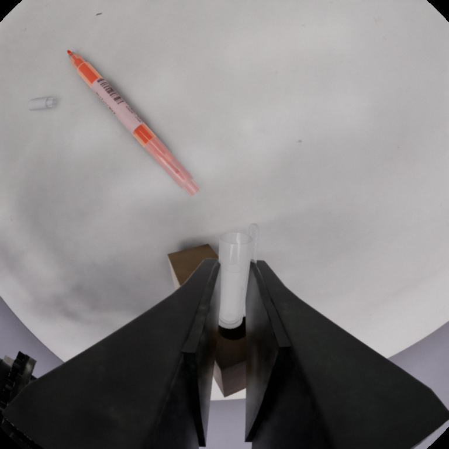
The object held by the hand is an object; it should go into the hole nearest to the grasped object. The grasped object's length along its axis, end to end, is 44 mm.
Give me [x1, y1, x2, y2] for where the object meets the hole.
[140, 180, 340, 380]
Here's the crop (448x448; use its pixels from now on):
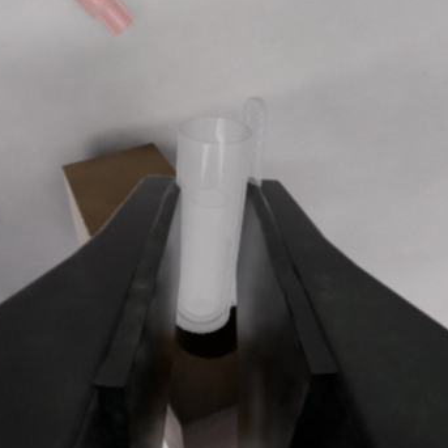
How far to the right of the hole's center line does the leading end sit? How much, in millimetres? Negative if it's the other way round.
-2.1
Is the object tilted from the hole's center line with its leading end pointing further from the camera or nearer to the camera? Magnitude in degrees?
8° nearer
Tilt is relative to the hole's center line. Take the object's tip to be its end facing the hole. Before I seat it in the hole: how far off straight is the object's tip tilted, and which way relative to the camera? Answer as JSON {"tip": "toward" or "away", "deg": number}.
{"tip": "toward", "deg": 8}
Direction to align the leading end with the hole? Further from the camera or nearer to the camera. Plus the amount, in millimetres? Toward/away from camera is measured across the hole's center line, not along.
2.3 mm nearer
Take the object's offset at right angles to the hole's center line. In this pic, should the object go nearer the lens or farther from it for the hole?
Nearer
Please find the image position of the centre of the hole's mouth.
(218, 324)
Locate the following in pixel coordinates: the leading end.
(207, 310)
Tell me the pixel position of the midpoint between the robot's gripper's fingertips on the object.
(212, 248)
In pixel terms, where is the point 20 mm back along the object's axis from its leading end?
(215, 229)
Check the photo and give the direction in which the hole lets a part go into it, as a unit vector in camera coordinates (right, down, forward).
[0.03, 0.90, 0.44]
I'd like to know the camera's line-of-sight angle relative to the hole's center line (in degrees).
36
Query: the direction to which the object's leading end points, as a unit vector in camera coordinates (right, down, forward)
[-0.05, 0.95, 0.31]
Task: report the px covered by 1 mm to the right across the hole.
5.0
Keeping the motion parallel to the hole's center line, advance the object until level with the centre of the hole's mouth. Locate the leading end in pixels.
(207, 315)
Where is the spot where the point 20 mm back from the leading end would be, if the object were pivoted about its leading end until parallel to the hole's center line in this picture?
(206, 240)
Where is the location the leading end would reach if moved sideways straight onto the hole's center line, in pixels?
(218, 319)
